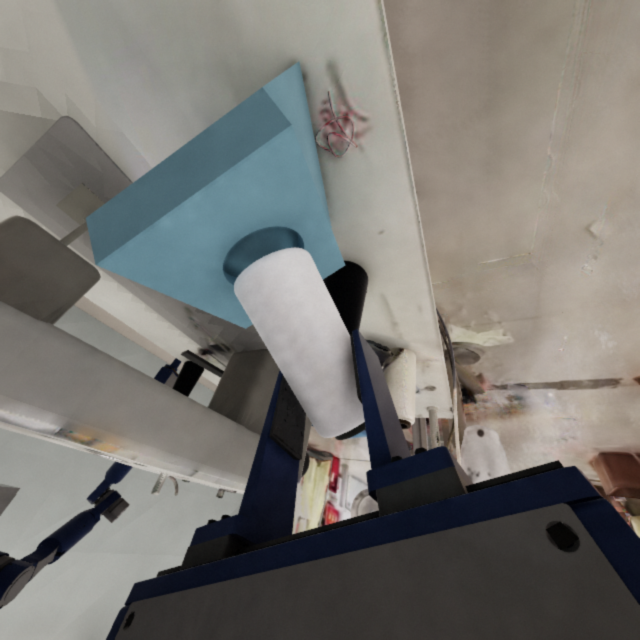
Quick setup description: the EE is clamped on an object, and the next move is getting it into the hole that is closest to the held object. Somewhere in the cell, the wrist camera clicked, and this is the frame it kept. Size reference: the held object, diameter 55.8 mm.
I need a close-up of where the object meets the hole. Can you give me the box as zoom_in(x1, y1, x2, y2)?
zoom_in(110, 150, 430, 470)
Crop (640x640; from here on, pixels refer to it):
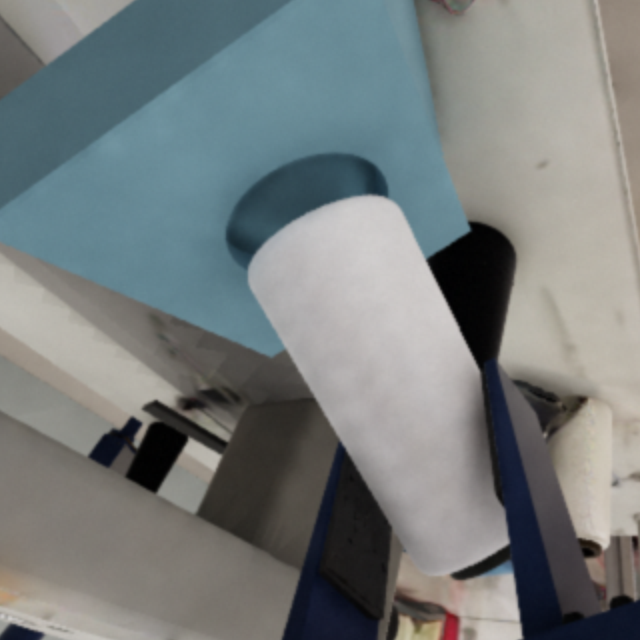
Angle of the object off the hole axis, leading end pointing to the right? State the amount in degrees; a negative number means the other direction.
0
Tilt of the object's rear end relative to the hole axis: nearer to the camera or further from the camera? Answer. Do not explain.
further
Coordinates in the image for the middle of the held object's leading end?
(322, 240)
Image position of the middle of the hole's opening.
(312, 222)
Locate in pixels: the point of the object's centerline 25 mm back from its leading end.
(356, 304)
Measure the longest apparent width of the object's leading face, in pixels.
160
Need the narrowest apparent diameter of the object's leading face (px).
62
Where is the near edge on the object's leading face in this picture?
(305, 208)
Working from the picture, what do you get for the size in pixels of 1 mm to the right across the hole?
2.9
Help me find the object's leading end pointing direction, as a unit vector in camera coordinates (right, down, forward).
[-0.48, -0.87, 0.13]
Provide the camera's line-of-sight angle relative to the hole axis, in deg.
52
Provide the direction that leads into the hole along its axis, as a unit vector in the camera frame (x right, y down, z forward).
[-0.46, -0.81, 0.36]
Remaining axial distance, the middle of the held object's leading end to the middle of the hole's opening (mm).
8.4 mm
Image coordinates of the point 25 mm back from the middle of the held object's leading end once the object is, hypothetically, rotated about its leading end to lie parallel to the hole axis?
(353, 299)
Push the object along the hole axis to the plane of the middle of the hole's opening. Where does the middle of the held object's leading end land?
(312, 222)
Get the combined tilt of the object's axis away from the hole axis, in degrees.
13
